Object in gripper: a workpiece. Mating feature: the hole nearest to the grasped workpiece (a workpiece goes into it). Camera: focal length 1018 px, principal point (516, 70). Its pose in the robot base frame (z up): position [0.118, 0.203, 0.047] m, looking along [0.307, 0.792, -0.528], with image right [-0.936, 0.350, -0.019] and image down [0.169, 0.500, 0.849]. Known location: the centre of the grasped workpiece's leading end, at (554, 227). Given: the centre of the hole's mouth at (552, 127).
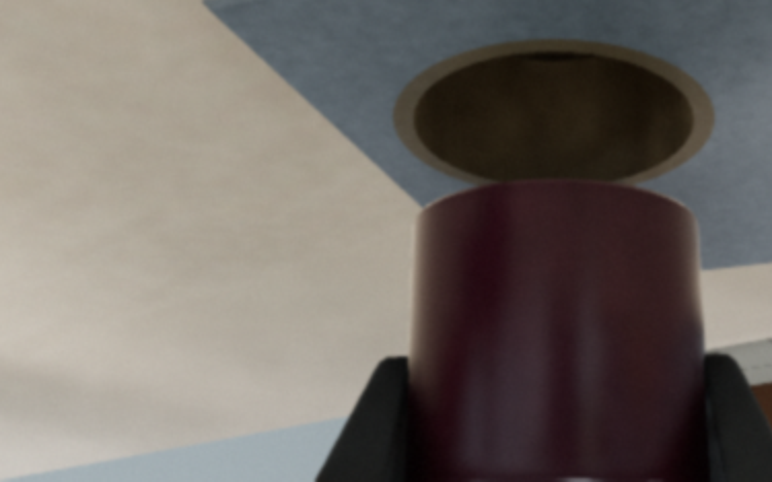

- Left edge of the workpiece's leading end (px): (413, 228)
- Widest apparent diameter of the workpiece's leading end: 286 px
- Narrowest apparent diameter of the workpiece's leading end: 90 px
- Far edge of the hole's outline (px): (552, 187)
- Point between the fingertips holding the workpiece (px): (557, 384)
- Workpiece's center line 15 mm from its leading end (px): (556, 371)
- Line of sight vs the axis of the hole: 61 degrees
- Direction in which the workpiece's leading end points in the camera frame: [0.01, -0.89, 0.45]
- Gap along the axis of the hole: 13 mm
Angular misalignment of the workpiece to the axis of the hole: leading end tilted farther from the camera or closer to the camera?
Closer
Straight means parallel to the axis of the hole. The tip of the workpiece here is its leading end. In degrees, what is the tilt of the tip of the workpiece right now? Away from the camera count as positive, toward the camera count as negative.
-5°
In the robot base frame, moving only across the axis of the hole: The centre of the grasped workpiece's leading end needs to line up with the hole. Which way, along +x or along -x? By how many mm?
0 mm
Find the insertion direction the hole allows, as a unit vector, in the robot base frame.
[0.00, 0.00, -1.00]
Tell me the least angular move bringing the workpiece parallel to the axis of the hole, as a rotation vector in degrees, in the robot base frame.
[5, -1, 0]
